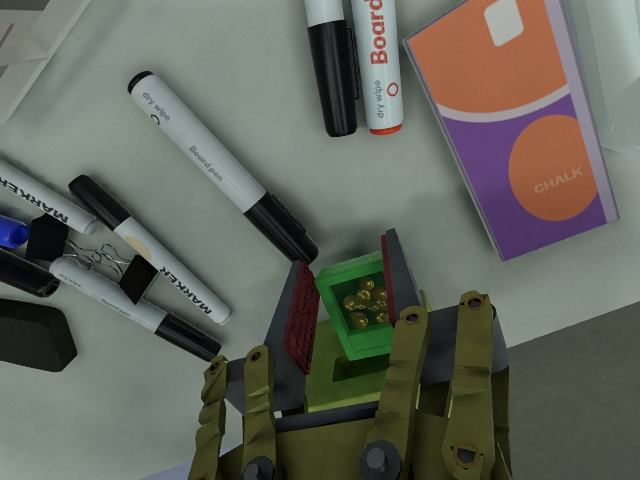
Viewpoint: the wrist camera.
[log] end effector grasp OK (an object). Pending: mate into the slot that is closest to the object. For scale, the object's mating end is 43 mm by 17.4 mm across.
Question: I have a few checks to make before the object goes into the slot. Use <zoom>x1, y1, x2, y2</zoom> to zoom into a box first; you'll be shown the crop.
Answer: <zoom>270, 190, 490, 410</zoom>
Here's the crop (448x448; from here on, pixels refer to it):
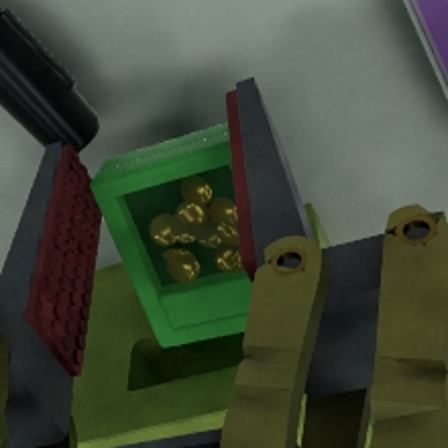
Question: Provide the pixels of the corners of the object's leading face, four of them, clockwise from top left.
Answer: x=168, y=315, x=308, y=283, x=312, y=320, x=161, y=351
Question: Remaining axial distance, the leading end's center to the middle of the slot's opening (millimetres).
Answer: 2.5 mm
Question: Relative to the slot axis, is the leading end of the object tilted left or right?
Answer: left
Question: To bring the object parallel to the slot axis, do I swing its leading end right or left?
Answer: right
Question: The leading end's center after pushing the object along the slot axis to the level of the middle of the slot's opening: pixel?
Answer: x=238, y=323
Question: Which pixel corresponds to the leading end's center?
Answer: x=235, y=317
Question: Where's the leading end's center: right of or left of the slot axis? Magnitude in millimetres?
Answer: 13.5 mm right
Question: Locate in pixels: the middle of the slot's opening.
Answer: x=198, y=348
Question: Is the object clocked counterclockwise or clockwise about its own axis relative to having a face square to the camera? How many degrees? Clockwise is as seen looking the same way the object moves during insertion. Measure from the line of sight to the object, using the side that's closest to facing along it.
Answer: 15° clockwise
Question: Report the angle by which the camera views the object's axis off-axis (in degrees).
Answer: 57
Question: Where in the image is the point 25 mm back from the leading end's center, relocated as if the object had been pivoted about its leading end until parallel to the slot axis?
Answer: x=198, y=254
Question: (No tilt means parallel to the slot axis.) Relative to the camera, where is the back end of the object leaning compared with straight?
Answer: Away from the camera
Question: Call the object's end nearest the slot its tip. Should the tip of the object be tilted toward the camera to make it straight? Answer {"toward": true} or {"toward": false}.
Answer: {"toward": false}
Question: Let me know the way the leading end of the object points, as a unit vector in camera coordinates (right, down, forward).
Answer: [0.38, 0.90, 0.23]
